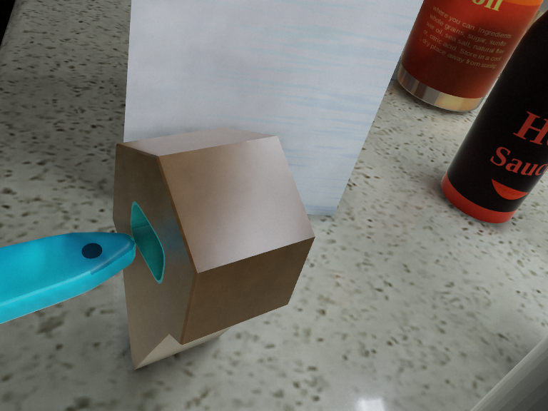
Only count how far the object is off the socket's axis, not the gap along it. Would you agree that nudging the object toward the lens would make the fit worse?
No
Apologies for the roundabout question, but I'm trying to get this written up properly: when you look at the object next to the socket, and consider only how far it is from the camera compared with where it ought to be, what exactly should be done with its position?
Move it closer to the camera
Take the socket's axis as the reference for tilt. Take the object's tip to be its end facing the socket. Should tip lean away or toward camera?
away
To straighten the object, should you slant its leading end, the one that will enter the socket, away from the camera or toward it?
away
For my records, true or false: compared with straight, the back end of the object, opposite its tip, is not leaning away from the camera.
False
